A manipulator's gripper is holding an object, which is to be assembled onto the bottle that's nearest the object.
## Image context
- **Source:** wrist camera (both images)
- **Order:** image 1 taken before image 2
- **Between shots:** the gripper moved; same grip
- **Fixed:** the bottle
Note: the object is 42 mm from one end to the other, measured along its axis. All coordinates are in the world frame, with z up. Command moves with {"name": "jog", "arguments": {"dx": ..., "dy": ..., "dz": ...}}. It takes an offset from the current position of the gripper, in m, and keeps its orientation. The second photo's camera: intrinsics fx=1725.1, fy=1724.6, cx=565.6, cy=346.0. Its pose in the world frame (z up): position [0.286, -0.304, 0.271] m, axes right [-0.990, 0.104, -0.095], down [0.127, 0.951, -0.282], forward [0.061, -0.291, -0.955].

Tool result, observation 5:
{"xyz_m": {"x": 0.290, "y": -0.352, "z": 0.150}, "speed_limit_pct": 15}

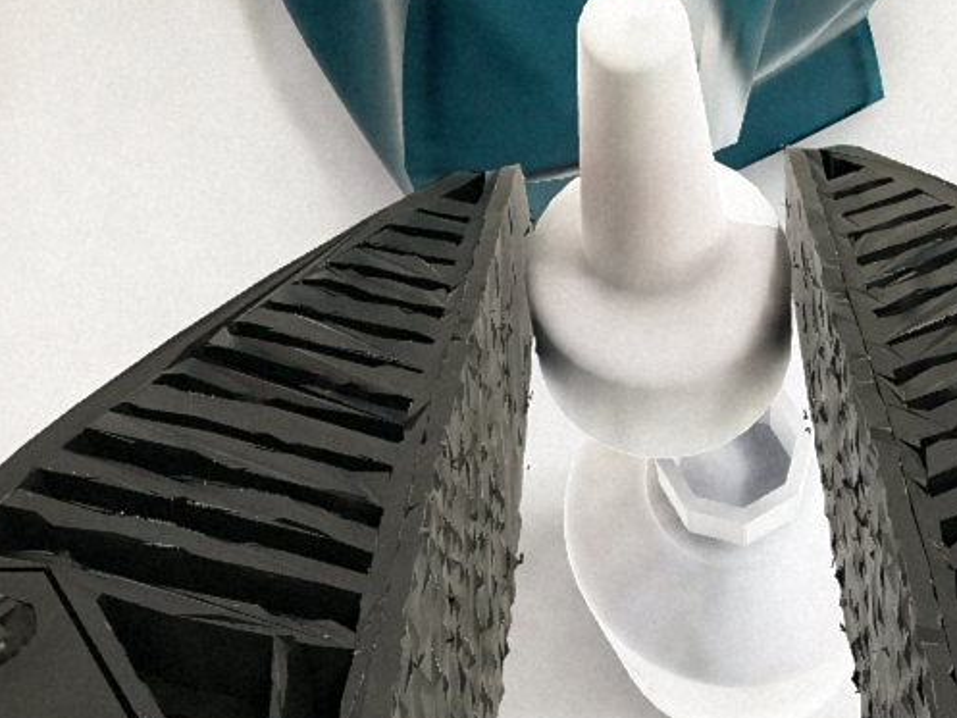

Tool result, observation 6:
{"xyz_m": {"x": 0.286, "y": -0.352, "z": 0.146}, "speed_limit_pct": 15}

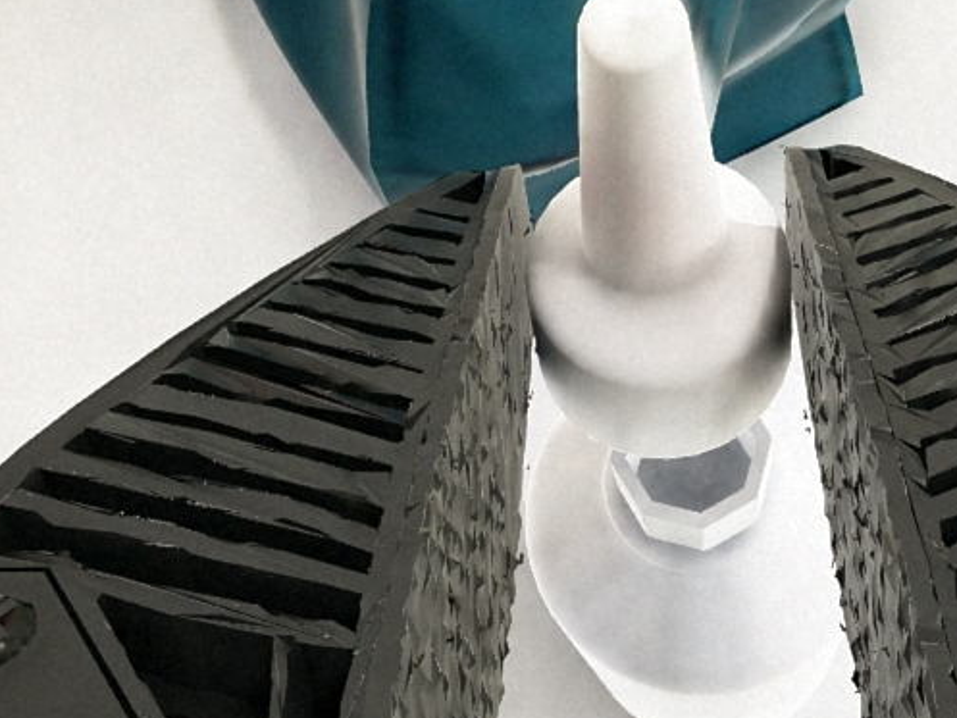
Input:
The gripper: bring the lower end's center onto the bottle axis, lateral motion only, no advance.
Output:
{"name": "jog", "arguments": {"dx": -0.001, "dy": 0.002, "dz": 0.000}}

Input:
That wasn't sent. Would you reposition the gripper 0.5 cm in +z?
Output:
{"name": "jog", "arguments": {"dx": 0.000, "dy": 0.000, "dz": 0.005}}

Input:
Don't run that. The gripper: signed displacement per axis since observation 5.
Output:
{"x": -0.004, "y": 0.000, "z": -0.004}

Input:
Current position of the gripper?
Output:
{"x": 0.286, "y": -0.352, "z": 0.146}
